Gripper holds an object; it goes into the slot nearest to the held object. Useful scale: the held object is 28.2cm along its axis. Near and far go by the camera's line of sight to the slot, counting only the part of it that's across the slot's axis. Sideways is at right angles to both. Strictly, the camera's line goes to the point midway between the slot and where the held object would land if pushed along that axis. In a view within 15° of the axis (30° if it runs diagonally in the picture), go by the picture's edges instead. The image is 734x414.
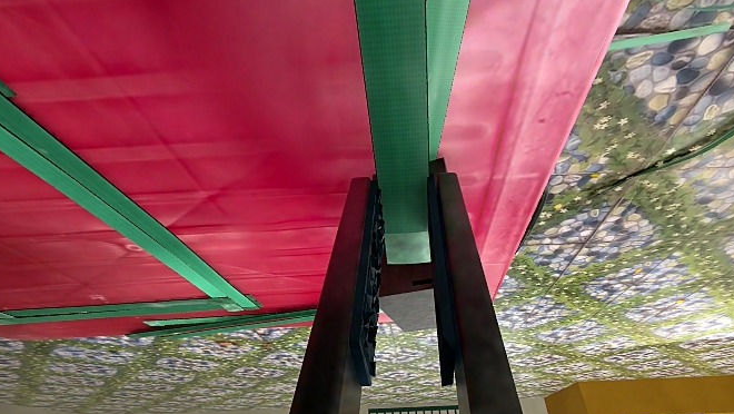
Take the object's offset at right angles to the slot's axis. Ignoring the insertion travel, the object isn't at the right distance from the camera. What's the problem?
It's too close to the camera.
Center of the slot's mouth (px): (430, 280)
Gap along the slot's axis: 25.6 mm
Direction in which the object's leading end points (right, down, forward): [0.07, 0.82, 0.57]
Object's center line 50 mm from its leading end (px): (399, 127)
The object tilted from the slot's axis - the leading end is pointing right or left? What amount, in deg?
Left, 19 deg
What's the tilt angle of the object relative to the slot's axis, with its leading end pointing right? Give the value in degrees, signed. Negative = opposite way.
-19
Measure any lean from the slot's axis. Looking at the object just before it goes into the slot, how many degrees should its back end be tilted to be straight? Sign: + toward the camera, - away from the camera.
+12°
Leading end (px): (409, 262)
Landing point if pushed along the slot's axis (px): (426, 289)
